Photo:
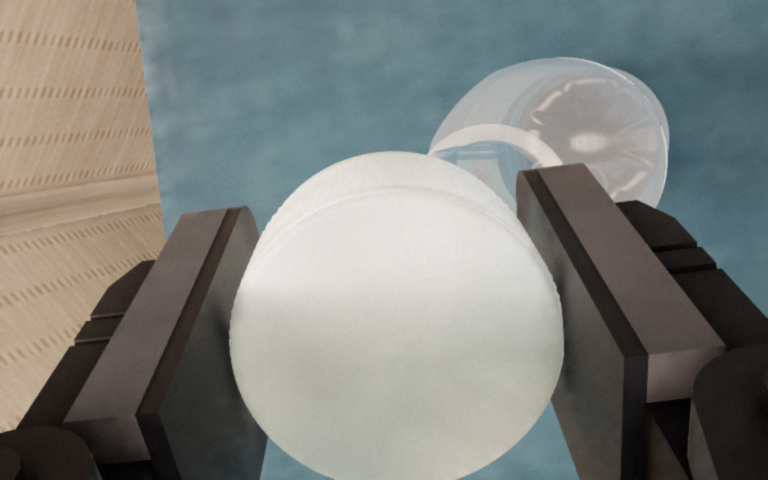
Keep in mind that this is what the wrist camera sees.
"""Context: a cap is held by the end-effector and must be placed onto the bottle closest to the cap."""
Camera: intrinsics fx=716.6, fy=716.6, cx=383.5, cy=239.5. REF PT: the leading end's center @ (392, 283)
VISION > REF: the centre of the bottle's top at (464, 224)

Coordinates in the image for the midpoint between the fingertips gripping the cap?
(393, 289)
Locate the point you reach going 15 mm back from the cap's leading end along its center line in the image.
(396, 345)
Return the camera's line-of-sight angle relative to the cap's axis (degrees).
23 deg
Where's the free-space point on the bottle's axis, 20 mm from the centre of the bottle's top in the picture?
(426, 249)
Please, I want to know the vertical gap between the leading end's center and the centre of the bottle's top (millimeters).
38.5 mm
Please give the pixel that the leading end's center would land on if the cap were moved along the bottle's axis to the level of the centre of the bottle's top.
(476, 226)
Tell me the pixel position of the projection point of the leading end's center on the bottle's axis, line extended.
(376, 281)
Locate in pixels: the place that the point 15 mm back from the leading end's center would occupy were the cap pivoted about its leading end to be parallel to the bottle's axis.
(336, 322)
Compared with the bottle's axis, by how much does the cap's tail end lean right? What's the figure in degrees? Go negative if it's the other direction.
22
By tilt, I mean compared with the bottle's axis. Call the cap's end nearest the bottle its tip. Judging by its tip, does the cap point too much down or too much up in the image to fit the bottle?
up
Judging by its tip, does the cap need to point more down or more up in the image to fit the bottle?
down
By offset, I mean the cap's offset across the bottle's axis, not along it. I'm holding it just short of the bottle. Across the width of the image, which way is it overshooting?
To the right.
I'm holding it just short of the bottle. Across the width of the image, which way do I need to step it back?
To the left.
